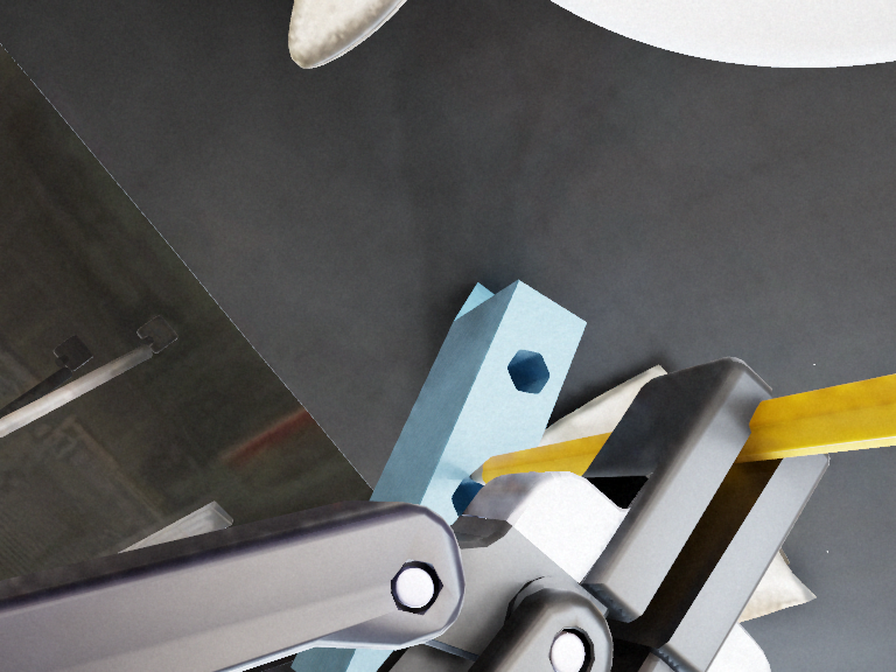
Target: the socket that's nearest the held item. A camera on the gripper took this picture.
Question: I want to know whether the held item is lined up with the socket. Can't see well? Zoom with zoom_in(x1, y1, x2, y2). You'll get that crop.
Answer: zoom_in(410, 400, 570, 560)
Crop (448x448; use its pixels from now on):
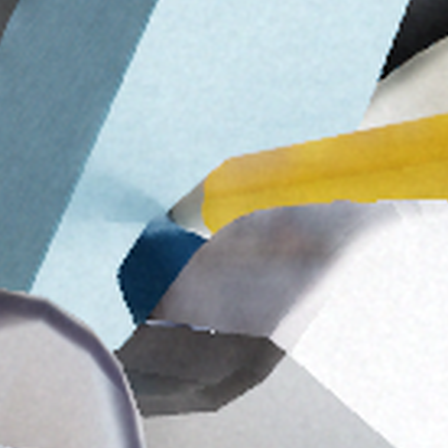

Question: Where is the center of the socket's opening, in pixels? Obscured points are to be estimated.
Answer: (182,283)

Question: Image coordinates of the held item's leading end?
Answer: (171,215)

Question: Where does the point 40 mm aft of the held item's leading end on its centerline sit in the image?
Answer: (408,178)

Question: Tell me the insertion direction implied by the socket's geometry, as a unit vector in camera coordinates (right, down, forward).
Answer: [-0.37, 0.23, 0.90]

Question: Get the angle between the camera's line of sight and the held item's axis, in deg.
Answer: 25°

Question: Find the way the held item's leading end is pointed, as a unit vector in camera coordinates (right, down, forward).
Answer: [-0.39, 0.23, 0.89]

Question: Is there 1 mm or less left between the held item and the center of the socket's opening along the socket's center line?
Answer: Yes

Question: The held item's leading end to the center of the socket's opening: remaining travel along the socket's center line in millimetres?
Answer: 0.6 mm

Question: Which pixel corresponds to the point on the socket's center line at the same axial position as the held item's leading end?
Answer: (185,283)

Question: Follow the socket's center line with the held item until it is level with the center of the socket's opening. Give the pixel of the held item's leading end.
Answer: (168,215)

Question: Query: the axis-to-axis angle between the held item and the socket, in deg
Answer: 1°
